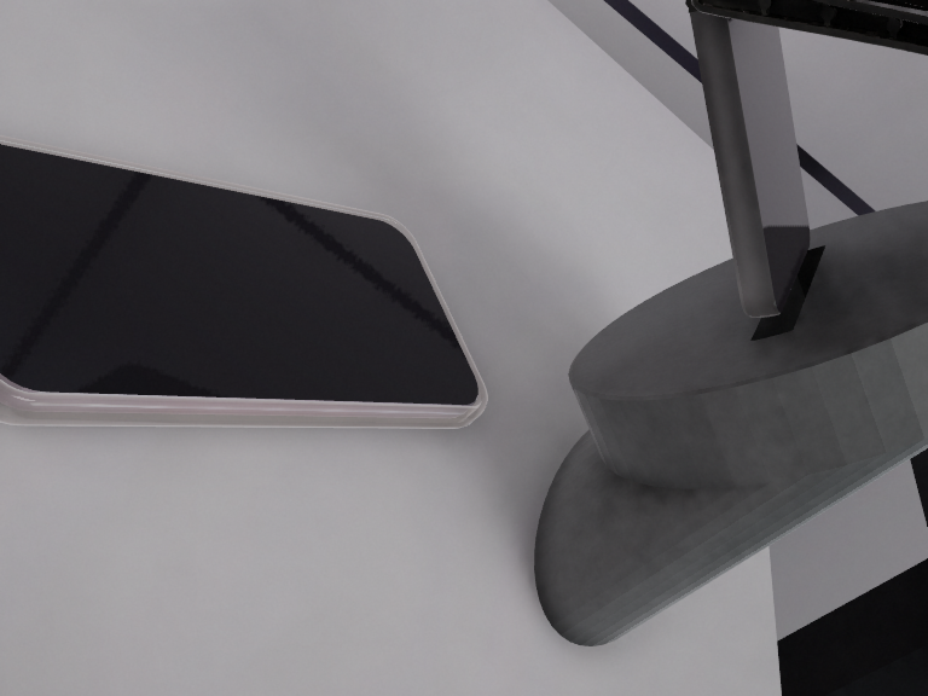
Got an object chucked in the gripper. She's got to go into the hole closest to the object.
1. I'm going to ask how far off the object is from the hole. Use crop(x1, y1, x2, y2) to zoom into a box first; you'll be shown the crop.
crop(428, 0, 928, 500)
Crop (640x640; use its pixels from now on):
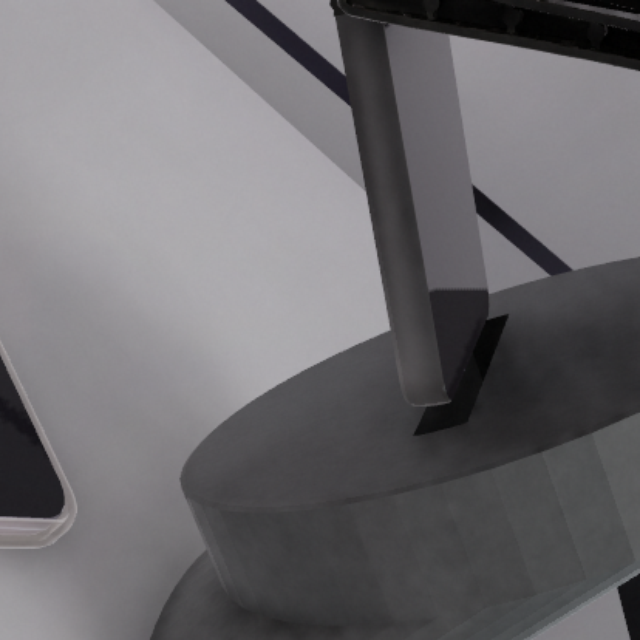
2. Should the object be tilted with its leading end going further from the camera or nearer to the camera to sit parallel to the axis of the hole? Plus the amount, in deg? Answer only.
Nearer, 2 deg
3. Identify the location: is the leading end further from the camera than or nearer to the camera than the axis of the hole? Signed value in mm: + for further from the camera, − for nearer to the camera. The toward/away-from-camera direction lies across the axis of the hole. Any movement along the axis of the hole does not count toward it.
0
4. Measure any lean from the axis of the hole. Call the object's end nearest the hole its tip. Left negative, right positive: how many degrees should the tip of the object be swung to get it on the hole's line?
10°
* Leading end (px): [452, 359]
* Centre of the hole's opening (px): [465, 369]
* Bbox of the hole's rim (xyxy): [412, 313, 509, 437]
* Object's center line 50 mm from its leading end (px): [415, 133]
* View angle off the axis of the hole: 75 deg
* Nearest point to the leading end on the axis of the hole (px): [461, 356]
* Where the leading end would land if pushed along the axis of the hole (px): [457, 371]
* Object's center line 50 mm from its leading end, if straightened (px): [374, 145]
